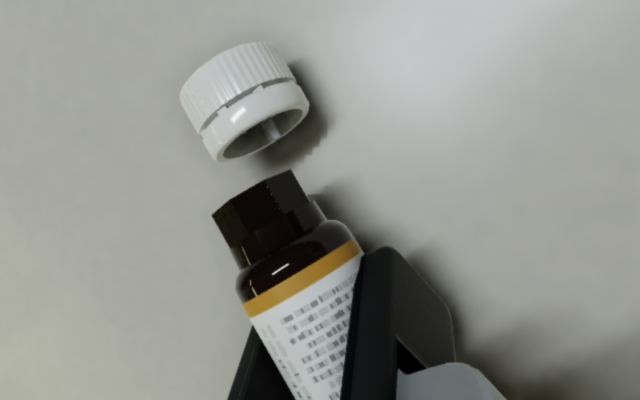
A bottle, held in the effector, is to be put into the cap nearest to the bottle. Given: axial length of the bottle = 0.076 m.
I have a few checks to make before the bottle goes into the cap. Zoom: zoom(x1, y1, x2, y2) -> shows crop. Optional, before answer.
zoom(20, 10, 350, 340)
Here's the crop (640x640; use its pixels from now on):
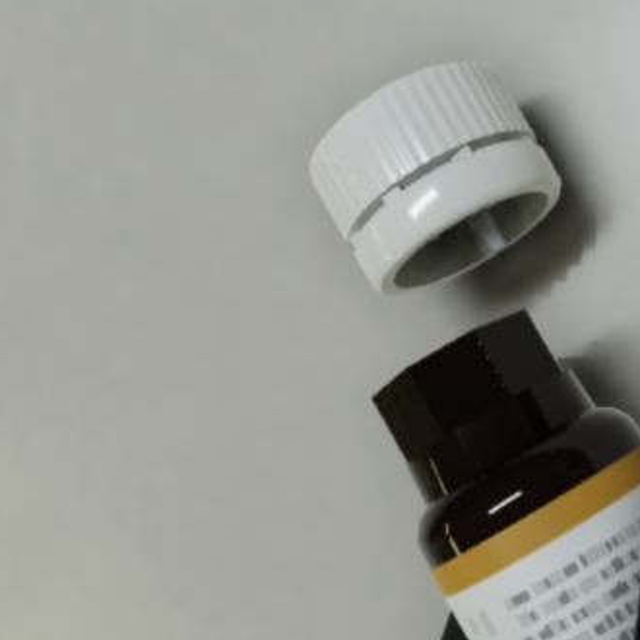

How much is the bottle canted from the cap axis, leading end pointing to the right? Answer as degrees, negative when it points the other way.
-0.2

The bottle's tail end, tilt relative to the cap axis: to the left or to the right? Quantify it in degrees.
right, 0.2 degrees

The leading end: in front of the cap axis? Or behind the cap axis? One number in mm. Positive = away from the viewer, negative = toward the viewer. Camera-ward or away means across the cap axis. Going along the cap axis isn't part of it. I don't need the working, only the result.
-6.2

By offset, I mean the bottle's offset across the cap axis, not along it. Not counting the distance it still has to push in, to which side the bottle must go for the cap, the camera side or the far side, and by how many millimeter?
To the far side, 6.2 mm.
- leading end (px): [453, 355]
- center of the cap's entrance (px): [472, 241]
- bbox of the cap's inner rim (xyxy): [393, 191, 547, 288]
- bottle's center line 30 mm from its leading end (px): [611, 626]
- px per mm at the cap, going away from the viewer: 2.4
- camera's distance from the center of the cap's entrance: 10.1 cm
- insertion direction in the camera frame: [-0.51, -0.86, 0.08]
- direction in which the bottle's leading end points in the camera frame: [-0.51, -0.86, 0.07]

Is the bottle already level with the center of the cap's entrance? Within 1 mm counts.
no
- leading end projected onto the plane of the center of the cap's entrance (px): [400, 263]
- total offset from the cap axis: 9.7 mm
